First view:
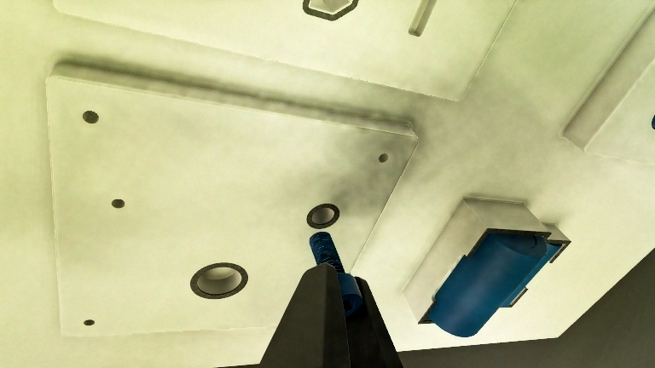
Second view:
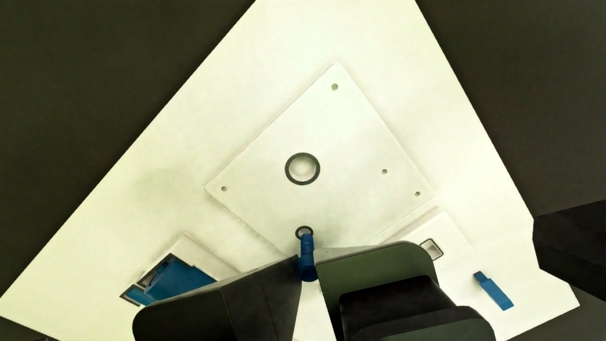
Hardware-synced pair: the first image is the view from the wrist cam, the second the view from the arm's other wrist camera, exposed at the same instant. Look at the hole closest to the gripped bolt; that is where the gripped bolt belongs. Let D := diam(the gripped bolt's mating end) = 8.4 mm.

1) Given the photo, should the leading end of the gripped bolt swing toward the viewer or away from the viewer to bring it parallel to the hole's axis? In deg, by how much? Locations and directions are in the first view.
1 degree away
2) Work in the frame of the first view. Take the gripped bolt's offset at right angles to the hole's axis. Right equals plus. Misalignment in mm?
-4.0 mm
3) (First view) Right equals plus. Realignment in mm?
4.0 mm
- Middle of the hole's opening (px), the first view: (323, 216)
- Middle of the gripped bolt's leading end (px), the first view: (319, 238)
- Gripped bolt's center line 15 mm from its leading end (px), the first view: (331, 271)
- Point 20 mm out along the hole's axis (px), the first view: (338, 256)
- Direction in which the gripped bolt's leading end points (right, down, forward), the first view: [-0.27, -0.62, 0.73]
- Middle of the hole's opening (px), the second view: (304, 233)
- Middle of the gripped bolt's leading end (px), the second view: (306, 238)
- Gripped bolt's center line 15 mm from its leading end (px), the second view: (308, 255)
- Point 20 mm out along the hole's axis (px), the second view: (306, 254)
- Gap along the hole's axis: 9.7 mm
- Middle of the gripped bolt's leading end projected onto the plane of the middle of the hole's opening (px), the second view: (305, 228)
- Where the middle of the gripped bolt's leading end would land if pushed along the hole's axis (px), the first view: (313, 220)
